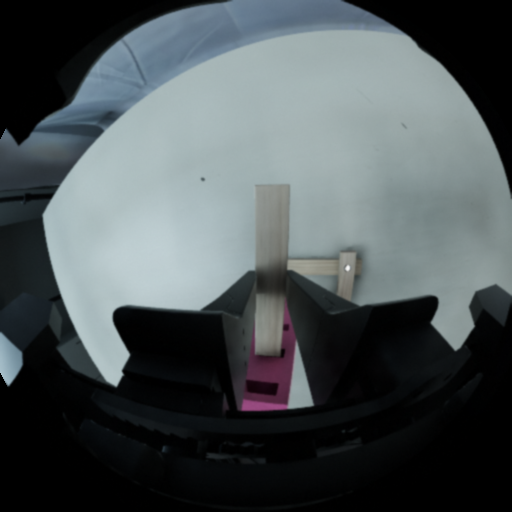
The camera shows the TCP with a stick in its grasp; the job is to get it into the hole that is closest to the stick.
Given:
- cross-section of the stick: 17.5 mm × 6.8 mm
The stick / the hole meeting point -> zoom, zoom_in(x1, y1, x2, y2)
zoom_in(220, 270, 330, 380)
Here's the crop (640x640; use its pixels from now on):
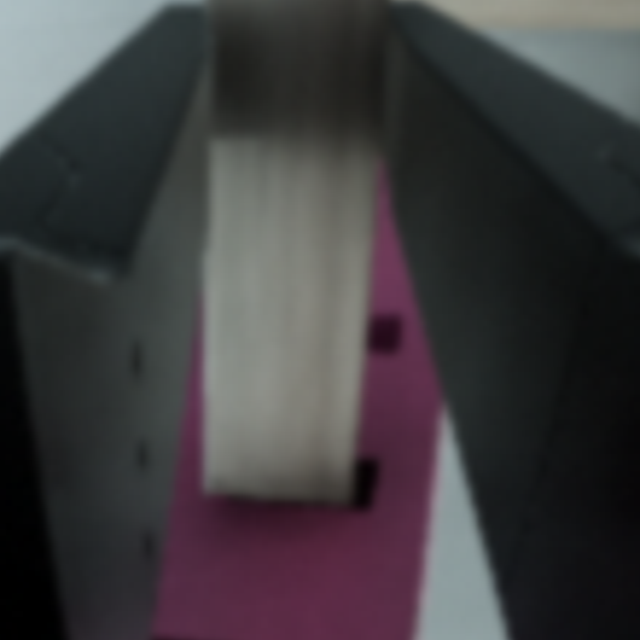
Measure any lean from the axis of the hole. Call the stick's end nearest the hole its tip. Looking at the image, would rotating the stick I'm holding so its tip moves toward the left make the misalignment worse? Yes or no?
Yes
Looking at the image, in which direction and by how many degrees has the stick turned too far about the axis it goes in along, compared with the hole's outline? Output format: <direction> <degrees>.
counterclockwise 8
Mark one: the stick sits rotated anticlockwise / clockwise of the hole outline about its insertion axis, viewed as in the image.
anticlockwise
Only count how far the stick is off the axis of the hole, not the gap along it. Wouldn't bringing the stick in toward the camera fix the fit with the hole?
No
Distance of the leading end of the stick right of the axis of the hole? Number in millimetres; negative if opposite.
-1.7
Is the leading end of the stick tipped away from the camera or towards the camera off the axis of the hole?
Away
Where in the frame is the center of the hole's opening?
(293, 478)
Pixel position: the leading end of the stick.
(280, 483)
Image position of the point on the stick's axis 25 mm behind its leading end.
(287, 328)
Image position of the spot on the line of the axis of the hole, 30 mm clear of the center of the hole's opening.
(283, 281)
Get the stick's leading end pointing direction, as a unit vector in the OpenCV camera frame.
[0.00, 0.96, 0.29]
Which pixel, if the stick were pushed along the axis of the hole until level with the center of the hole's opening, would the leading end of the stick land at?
(280, 490)
